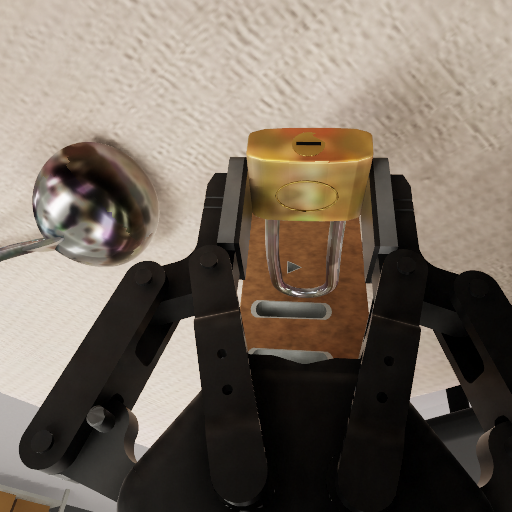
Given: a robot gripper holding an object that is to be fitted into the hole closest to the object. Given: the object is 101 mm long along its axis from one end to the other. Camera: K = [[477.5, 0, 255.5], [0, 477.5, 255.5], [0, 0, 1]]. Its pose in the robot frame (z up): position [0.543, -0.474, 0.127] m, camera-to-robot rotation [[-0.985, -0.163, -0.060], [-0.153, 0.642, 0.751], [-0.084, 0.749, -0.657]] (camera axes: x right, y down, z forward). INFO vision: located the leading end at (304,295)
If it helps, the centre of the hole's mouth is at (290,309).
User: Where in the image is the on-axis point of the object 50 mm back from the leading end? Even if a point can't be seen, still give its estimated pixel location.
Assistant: (306,237)

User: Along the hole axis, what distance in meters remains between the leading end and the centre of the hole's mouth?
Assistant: 0.012 m

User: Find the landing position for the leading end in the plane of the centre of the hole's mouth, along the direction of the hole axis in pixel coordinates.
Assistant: (303,310)

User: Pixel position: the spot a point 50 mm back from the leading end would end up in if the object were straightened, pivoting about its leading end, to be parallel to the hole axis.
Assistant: (307,222)

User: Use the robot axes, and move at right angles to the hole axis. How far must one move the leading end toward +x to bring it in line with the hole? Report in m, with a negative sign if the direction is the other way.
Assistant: 0.006

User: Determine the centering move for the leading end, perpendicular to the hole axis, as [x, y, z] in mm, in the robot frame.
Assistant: [6.3, 1.3, -0.2]

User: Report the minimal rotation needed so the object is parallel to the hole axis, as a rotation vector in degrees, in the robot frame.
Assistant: [9, 2, 0]

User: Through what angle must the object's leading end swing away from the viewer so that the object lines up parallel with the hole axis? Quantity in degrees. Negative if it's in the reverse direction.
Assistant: -9

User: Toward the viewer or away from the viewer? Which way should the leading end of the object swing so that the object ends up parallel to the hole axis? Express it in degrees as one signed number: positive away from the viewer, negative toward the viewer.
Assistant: -9

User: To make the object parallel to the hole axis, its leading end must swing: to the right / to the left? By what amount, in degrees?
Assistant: 0°

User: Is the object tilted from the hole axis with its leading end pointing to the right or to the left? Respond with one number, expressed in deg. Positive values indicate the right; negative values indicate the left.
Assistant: 0

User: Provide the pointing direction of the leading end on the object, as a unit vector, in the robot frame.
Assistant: [-0.21, 0.97, -0.15]
